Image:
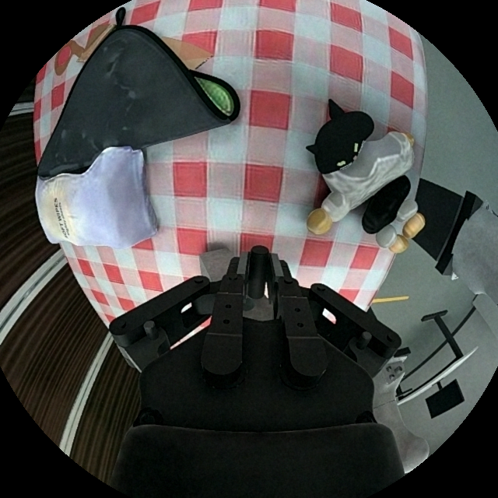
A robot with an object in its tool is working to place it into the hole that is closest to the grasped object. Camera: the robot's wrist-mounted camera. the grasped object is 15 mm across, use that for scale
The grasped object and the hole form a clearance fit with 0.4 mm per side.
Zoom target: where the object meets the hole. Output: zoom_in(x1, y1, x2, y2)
zoom_in(190, 240, 290, 340)
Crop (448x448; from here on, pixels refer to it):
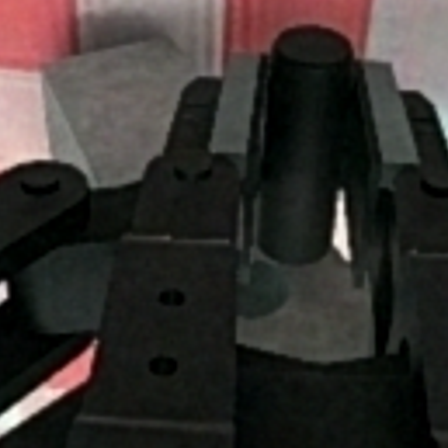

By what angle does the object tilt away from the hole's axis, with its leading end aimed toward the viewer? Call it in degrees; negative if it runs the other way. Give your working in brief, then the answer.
If it were straight, the object would be seen about 46° from end-on
It's seen about 47° from end-on
Its tail end leans 47 - 46 = 1° away from the viewer, so its leading end points toward the viewer
So: 1

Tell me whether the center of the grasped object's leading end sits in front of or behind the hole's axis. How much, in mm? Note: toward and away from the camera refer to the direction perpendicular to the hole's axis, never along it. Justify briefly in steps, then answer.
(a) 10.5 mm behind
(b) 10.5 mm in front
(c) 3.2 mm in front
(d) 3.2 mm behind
Leading end at [294, 238], hole at [249, 287]
Gap along the axis ≈ 11.2 mm
Pushed straight in, it lands at [290, 278]
Its miss has a component of 12.0 px away from the viewer
Scale that way ≈ 3.71 px/mm
Offset = 12.0 / 3.71 = 3.2 mm
So: d
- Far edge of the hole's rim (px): [252, 258]
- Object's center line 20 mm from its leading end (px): [302, 155]
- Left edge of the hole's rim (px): [208, 284]
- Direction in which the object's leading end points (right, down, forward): [-0.05, 0.86, 0.50]
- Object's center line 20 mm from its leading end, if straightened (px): [301, 156]
